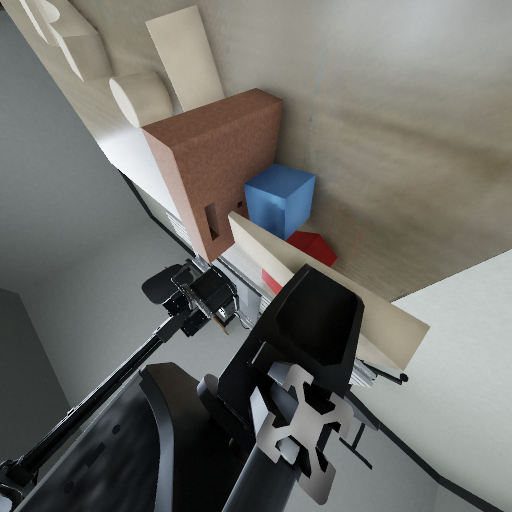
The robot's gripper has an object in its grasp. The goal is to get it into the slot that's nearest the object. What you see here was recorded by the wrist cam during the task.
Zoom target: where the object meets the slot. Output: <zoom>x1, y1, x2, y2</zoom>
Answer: <zoom>160, 110, 450, 400</zoom>
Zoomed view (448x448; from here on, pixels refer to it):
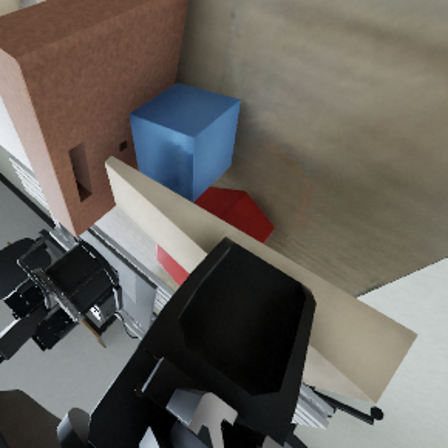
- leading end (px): (113, 182)
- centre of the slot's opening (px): (82, 175)
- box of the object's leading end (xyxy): [103, 154, 121, 204]
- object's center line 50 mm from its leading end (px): (227, 269)
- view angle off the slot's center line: 57°
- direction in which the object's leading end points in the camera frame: [-0.76, -0.60, 0.27]
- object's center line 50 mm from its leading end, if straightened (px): (225, 271)
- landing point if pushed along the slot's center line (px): (92, 165)

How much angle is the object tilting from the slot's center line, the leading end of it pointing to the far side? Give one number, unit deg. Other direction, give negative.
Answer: -1

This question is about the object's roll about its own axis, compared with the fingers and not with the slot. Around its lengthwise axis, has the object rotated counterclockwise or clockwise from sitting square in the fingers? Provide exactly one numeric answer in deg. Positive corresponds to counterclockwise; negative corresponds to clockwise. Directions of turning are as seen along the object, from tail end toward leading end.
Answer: 8

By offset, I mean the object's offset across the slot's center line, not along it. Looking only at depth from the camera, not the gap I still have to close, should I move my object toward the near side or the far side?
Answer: Toward the near side.

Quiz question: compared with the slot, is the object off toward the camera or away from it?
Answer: Away from it

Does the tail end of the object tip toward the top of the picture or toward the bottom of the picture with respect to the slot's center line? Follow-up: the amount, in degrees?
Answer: up, 1°

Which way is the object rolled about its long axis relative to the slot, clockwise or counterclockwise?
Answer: counterclockwise

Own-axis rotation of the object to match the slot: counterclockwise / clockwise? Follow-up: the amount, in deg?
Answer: clockwise, 8°

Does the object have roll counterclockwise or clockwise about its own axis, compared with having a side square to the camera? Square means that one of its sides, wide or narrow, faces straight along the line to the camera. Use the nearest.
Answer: clockwise
